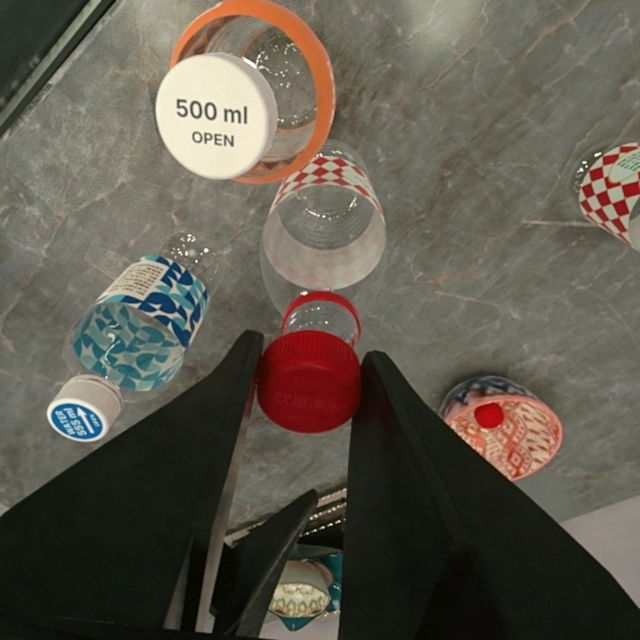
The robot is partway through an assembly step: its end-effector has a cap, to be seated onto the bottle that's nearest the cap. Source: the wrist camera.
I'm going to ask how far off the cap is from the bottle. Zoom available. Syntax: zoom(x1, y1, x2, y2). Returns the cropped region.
zoom(210, 230, 410, 430)
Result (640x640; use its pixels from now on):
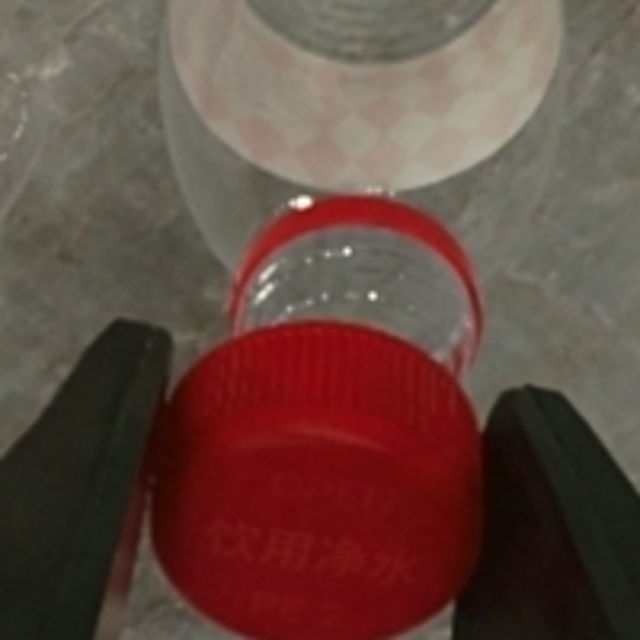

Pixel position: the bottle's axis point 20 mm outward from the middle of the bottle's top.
(348, 519)

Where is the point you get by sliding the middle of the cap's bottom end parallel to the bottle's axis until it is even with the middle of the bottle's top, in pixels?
(328, 328)

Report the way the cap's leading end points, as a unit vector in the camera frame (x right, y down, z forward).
[0.02, -0.58, 0.82]

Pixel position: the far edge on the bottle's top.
(348, 481)

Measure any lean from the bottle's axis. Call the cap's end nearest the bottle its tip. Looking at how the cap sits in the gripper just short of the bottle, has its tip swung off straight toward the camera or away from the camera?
Its tip has swung 3° toward the camera.

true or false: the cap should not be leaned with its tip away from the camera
false

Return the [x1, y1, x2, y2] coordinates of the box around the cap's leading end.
[161, 319, 481, 559]

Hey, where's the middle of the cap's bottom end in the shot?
(320, 447)

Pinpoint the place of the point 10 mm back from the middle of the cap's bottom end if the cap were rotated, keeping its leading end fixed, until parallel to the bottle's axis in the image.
(315, 523)

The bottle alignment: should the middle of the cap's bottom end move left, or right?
Right

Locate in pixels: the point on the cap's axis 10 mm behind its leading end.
(315, 528)

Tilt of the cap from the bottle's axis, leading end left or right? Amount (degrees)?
0°

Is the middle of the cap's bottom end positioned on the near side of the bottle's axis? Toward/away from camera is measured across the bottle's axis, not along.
Yes

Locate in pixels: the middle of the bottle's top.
(353, 390)
